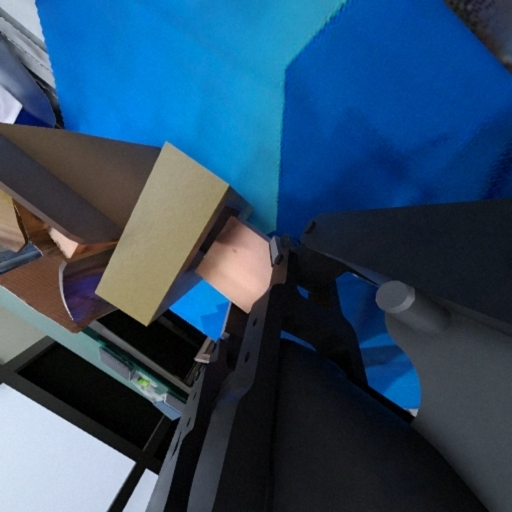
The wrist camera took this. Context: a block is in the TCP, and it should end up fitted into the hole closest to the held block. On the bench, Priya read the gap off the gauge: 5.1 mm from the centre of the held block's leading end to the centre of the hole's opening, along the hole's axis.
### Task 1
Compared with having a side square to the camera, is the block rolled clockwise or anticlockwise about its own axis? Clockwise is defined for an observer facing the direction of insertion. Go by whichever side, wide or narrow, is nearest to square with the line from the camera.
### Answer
Anticlockwise
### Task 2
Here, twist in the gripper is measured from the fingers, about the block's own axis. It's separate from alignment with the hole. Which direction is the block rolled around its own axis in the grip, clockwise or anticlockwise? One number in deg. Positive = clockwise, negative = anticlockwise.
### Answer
10
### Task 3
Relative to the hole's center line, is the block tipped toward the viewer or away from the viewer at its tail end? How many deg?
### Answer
Toward, 5°
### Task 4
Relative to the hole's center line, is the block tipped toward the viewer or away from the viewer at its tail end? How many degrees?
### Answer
Toward, 5°
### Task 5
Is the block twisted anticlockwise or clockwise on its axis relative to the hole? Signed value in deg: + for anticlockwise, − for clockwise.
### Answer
-1
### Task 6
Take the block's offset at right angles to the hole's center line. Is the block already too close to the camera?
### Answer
No
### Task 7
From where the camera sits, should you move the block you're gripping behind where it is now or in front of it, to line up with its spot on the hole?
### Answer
In front
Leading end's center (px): (224, 243)
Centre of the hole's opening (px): (216, 237)
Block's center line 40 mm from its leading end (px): (262, 272)
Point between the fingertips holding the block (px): (263, 278)
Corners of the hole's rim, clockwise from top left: (225, 205), (240, 211), (211, 257), (184, 274)
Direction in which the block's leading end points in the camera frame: [-0.80, -0.60, 0.06]
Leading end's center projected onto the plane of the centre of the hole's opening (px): (219, 239)
